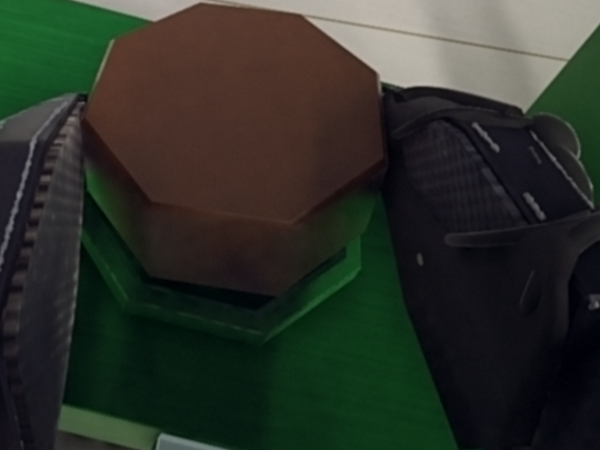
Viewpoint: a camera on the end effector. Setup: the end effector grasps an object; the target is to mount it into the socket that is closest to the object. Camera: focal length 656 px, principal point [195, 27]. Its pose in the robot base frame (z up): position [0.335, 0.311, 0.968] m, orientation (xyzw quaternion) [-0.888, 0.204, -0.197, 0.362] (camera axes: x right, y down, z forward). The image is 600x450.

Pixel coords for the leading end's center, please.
[229, 167]
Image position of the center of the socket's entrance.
[219, 176]
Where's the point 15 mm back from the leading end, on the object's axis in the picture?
[235, 106]
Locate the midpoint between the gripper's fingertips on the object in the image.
[231, 101]
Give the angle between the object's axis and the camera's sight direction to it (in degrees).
38°
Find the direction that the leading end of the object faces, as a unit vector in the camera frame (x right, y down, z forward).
[-0.03, 0.77, 0.64]
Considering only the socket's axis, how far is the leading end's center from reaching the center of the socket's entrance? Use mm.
10 mm
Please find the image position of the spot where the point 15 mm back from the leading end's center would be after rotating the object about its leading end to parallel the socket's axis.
[253, 111]
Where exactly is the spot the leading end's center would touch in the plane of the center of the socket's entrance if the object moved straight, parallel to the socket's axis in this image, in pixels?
[216, 201]
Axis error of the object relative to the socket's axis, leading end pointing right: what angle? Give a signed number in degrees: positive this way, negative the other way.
10
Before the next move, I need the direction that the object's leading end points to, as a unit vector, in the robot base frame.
[0.13, -0.13, -0.98]
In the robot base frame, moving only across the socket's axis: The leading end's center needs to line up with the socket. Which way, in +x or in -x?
+x
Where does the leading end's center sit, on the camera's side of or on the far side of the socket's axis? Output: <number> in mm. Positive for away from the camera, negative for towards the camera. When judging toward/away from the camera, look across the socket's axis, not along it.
-5
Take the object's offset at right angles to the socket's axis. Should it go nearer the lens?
No
